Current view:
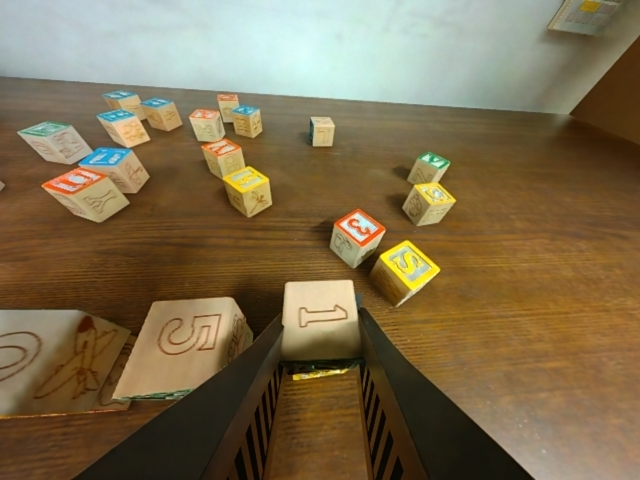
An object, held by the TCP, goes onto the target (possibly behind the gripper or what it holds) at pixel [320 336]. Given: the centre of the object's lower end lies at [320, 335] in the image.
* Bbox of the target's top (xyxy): [290, 304, 355, 375]
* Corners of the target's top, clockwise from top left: [290, 310], [342, 304], [355, 366], [292, 375]
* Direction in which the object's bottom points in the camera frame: [0.01, 0.63, 0.78]
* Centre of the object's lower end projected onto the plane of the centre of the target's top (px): [320, 336]
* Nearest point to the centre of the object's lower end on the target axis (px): [321, 334]

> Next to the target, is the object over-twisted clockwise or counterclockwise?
clockwise

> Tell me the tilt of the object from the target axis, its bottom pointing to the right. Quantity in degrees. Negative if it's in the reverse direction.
6

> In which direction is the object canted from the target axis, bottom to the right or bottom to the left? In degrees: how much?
Right, 6°

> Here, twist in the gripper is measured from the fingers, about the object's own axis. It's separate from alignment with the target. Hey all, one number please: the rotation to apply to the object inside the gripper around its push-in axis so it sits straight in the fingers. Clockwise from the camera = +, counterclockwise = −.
2°

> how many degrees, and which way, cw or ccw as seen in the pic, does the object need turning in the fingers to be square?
2° cw
